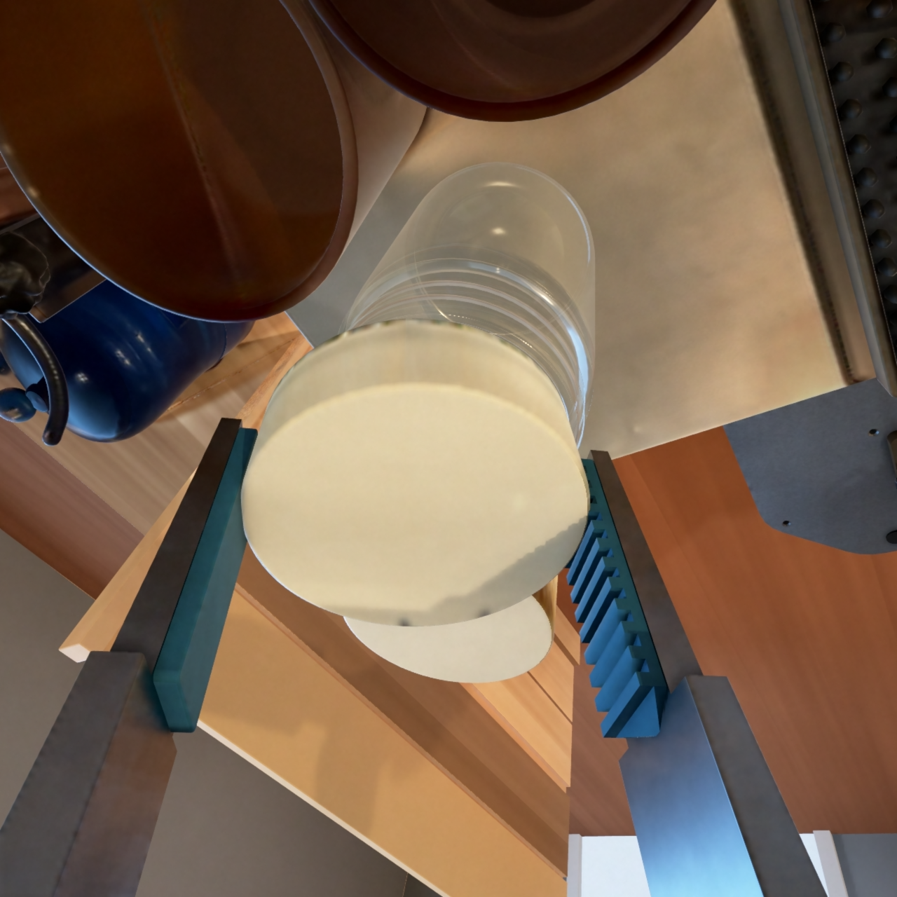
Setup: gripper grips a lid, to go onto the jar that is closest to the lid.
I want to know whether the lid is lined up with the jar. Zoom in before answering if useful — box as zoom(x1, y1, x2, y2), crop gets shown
zoom(190, 170, 720, 700)
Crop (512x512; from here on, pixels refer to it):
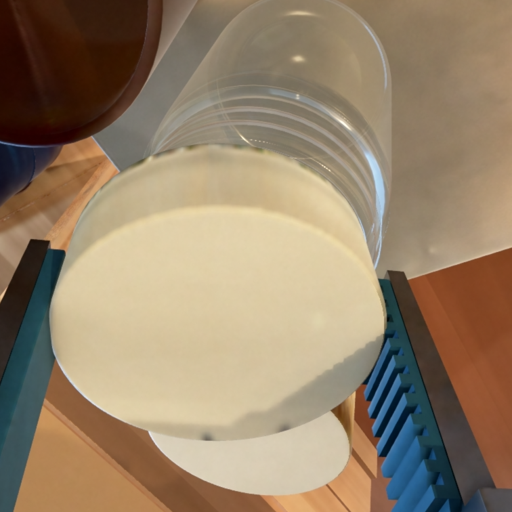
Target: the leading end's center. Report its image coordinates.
x=220, y=274
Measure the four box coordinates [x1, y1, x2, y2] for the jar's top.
[126, 136, 376, 340]
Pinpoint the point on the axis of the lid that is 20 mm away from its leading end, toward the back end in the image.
x=220, y=345
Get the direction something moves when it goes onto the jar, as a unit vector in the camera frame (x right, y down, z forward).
[0.18, -0.63, 0.76]
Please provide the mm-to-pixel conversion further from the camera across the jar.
3.5
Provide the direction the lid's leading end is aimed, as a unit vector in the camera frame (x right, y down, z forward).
[-0.04, -0.64, 0.76]
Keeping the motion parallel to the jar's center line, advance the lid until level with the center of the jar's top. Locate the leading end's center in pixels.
x=229, y=248
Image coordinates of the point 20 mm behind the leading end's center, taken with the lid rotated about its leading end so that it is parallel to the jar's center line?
x=195, y=343
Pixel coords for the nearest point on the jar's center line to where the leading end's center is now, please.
x=239, y=277
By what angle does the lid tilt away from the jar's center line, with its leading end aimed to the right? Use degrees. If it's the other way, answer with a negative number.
-13
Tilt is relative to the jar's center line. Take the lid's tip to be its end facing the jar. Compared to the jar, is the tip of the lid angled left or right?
Left.
